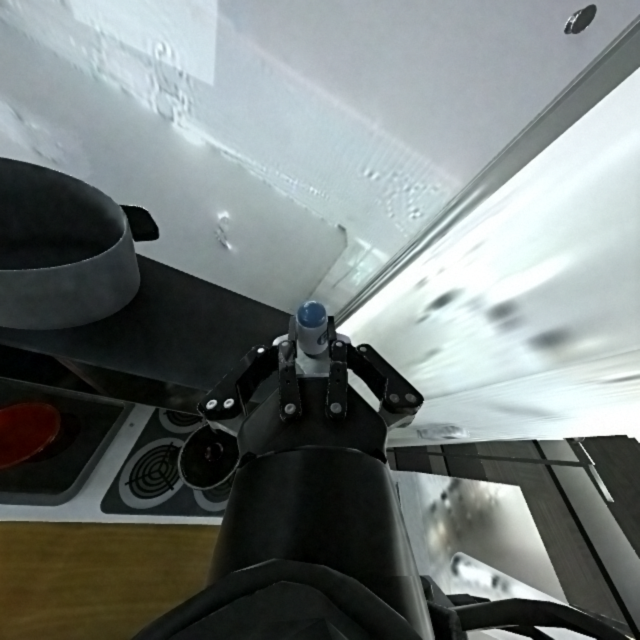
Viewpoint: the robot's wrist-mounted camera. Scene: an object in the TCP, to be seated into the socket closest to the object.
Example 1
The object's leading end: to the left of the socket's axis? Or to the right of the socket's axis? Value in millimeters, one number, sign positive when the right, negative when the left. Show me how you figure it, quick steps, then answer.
Leading end at (313, 341), socket at (317, 346)
Gap along the axis ≈ 6.3 mm
Pushed straight in, it lands at (313, 344)
Its miss has a component of 4.4 px to the left
Scale that way ≈ 0.87 px/mm
Offset = 4.4 / 0.87 = 5.1 mm
So: -5.1

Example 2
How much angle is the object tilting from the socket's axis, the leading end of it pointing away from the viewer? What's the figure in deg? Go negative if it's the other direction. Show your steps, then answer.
If it were straight, the object would be seen about 38° from end-on
It's seen about 32° from end-on
Its back end leans 38 - 32 = 6° toward the viewer, so its leading end points away from the viewer
So: +6

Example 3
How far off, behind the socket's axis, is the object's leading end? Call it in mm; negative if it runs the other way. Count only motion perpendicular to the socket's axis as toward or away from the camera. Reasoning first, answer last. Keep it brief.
Leading end at (313, 341), socket at (317, 346)
Gap along the axis ≈ 6.3 mm
Pushed straight in, it lands at (313, 344)
Its miss has a component of 1.3 px away from the viewer
Scale that way ≈ 0.7 px/mm
Offset = 1.3 / 0.7 = 1.9 mm
So: +1.9

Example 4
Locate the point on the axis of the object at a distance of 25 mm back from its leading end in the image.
(312, 328)

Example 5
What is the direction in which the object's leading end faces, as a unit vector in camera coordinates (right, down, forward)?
[0.00, 0.62, 0.79]

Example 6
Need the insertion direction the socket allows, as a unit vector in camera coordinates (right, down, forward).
[-0.01, 0.69, 0.72]

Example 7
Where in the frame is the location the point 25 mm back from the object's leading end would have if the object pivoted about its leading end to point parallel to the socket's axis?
(312, 326)
